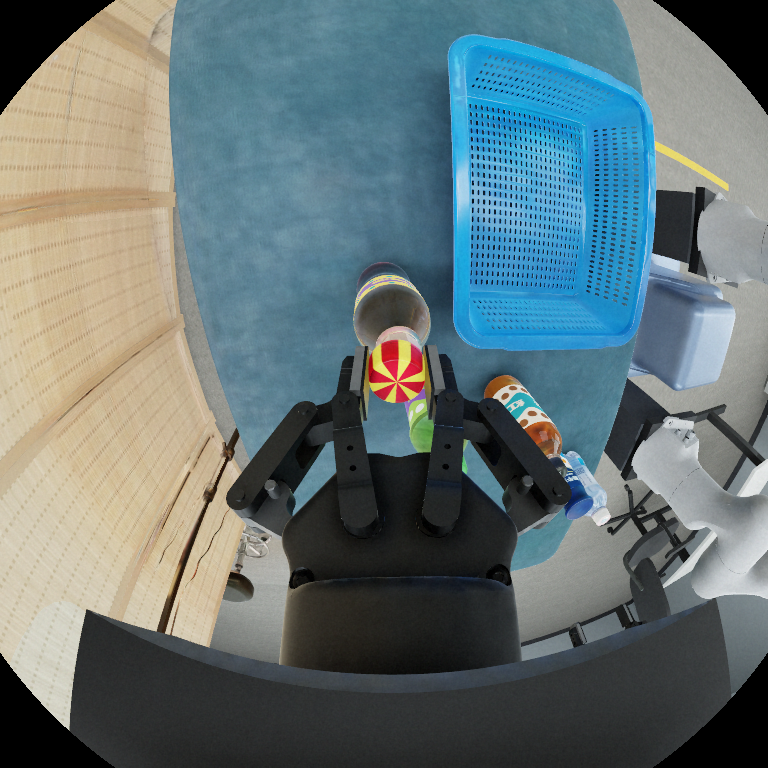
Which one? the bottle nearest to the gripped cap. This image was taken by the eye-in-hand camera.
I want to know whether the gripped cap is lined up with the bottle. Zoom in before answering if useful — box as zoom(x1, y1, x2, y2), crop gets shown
zoom(340, 310, 440, 410)
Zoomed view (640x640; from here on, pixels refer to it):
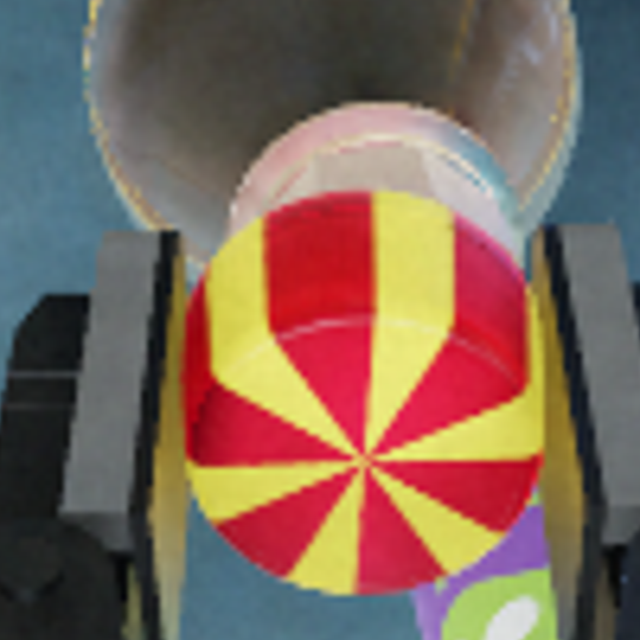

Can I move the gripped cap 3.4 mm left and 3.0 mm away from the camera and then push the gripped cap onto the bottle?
No. That move goes the wrong way. Tilt the gripped cap's rear end 5.4 deg right and 5.3 deg towards the camera, pivoting on its leading end. Move the gripped cap 3.4 mm right and 3.0 mm away from the camera. Then guide it straight on.

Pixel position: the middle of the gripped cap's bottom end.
(361, 346)

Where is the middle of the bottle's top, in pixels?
(395, 324)

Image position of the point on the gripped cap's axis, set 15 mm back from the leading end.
(363, 441)

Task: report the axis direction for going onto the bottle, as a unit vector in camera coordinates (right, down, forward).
[-0.05, -0.48, 0.88]

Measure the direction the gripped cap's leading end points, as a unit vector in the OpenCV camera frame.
[0.02, -0.57, 0.82]

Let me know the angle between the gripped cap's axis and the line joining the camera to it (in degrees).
31.4 deg

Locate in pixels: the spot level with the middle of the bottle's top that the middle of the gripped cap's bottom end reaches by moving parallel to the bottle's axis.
(353, 304)
